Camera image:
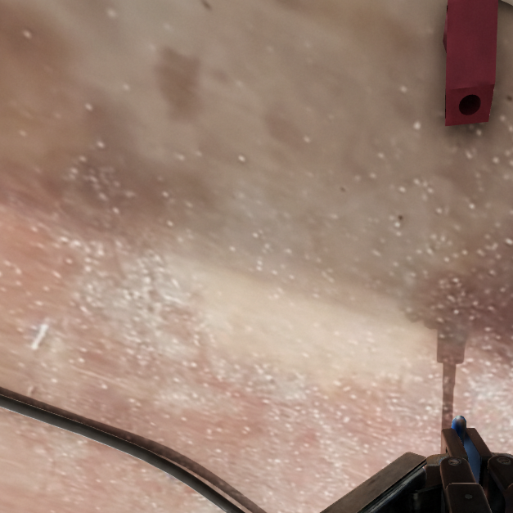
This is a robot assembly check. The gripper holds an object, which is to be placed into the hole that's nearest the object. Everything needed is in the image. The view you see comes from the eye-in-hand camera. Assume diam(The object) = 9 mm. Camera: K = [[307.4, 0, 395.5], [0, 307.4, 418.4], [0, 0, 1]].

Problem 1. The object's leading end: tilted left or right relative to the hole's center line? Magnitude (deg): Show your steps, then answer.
Leading end at (459, 417)
10 mm back along its center line: (458, 433)
If it were straight, that would be at (459, 436)
The difference has a component of 1.0 px left
At about 1.9 px/mm, that's 1.0 / 1.9 = 0.5 mm
Its tail end leans asin(0.5 / 10) = 3° that way, so its leading end points right
Answer: Right, 3°

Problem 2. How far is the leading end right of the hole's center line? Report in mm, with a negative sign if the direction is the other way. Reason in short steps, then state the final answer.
Leading end at (459, 417), hole at (469, 105)
Gap along the axis ≈ 156.1 mm
Pushed straight in, it lands at (469, 105)
Its miss has a component of 0.2 px left
Scale that way ≈ 2.09 px/mm
Offset = 0.2 / 2.09 = 0.1 mm
Answer: -0.1

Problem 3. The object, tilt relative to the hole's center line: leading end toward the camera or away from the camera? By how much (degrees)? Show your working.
If it were straight, the object would be seen about 93° from end-on
It's seen about 118° from end-on
Its tail end leans 118 - 93 = 25° away from the camera, so its leading end points toward the camera
Answer: Toward, 25°

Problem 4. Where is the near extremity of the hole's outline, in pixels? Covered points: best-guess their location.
(470, 94)

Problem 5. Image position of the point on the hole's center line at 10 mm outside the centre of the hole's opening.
(469, 126)

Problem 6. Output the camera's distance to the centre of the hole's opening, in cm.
22.2 cm

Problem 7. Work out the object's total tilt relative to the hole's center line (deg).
26°
